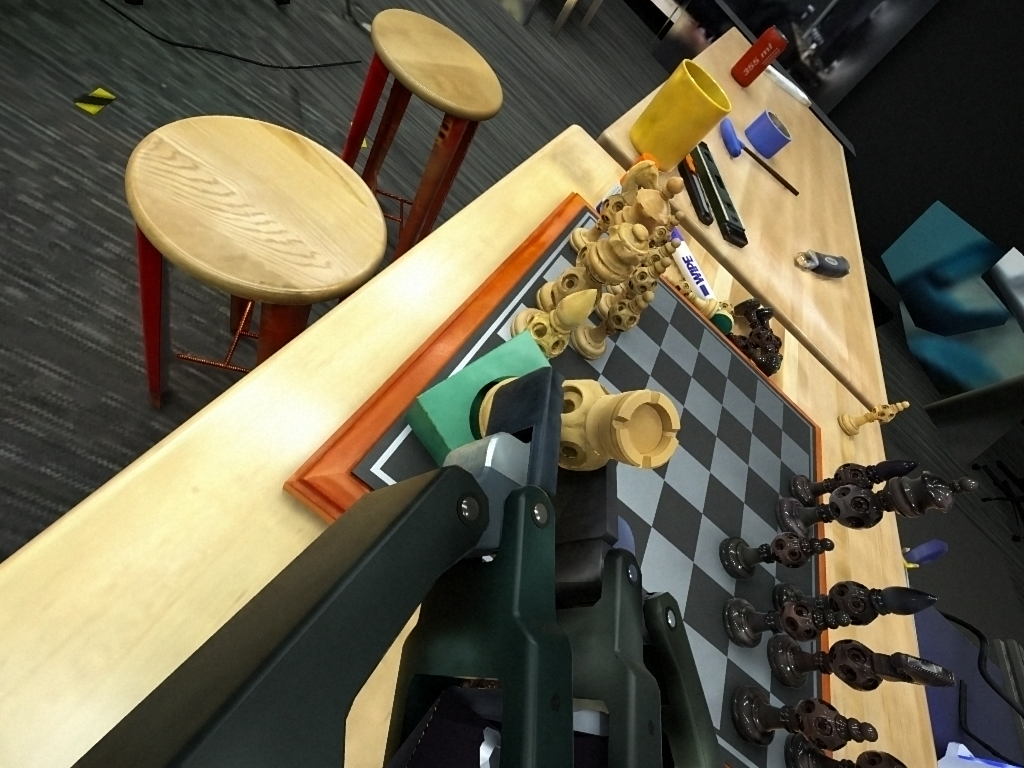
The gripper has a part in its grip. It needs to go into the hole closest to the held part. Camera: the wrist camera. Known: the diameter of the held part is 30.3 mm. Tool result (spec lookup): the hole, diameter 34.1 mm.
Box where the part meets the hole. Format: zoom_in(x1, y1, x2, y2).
zoom_in(400, 300, 680, 580)
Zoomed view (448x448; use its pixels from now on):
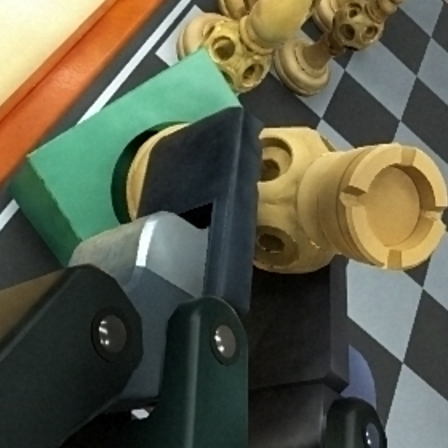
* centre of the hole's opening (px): (178, 189)
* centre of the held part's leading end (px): (185, 189)
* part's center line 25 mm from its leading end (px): (234, 192)
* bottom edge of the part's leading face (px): (185, 255)
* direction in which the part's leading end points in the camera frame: [-0.38, 0.05, 0.92]
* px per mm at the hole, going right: 3.9
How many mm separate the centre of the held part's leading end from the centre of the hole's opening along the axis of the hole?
Can't tell exactly from nearly end-on: about 2 to 21 mm. A side view would settle it.
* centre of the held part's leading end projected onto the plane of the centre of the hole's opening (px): (175, 188)
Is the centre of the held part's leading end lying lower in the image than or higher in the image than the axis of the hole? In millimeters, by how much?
0.2 mm higher
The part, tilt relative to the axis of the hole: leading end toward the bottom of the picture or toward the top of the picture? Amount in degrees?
0°
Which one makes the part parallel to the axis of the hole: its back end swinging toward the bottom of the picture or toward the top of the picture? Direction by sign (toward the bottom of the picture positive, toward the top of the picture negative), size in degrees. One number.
0
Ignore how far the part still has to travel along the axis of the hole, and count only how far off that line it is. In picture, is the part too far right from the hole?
No
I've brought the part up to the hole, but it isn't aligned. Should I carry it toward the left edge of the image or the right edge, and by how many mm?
The right edge, 0.9 mm
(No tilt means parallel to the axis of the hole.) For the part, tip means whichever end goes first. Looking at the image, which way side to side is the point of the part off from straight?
Left
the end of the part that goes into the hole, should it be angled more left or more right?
right
